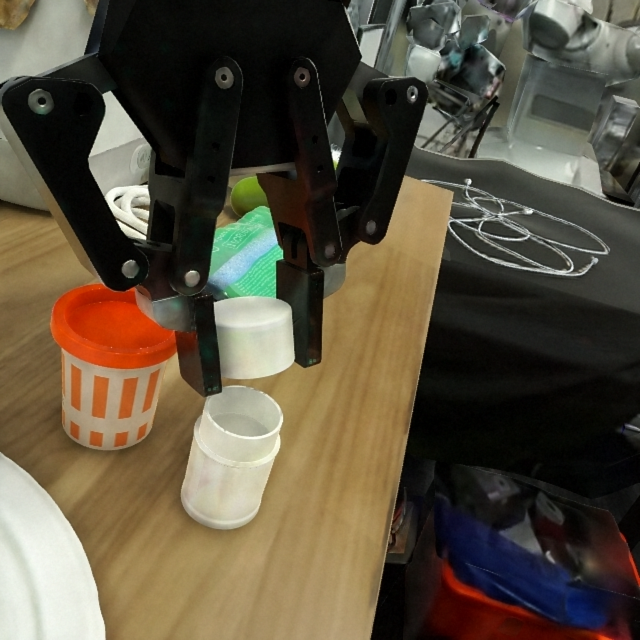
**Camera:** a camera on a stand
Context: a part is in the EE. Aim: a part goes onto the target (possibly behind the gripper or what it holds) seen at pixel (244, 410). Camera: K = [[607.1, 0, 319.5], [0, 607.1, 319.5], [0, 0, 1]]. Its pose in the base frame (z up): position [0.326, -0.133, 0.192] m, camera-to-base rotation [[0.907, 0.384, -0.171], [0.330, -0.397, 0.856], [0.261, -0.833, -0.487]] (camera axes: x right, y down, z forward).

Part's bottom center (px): [249, 360]
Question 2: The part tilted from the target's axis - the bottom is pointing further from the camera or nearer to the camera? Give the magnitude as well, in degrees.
Nearer, 11°
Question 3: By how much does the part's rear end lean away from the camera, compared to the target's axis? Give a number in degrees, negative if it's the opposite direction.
11
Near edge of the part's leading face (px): [241, 379]
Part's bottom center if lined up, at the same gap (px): [255, 369]
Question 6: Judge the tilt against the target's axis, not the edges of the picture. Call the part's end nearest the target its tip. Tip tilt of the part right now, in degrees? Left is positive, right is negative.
-17°
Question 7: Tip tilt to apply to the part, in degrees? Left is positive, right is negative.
+17°
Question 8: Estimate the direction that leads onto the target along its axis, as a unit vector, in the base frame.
[0.00, 0.00, -1.00]
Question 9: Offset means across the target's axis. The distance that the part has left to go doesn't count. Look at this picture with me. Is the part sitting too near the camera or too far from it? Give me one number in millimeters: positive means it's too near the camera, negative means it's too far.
-4.9 mm
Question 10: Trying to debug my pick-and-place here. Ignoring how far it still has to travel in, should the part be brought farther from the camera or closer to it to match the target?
Closer
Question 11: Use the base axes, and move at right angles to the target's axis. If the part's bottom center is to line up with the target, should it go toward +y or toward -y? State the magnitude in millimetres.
-y, 3.9 mm
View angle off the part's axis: 67°
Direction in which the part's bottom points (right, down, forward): [0.03, 0.94, 0.33]
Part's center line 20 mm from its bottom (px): [245, 308]
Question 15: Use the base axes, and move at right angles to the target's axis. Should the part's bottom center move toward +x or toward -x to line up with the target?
+x
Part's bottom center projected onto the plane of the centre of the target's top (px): [239, 400]
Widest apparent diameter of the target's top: 79 px
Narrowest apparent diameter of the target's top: 51 px
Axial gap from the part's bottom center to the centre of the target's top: 19.0 mm
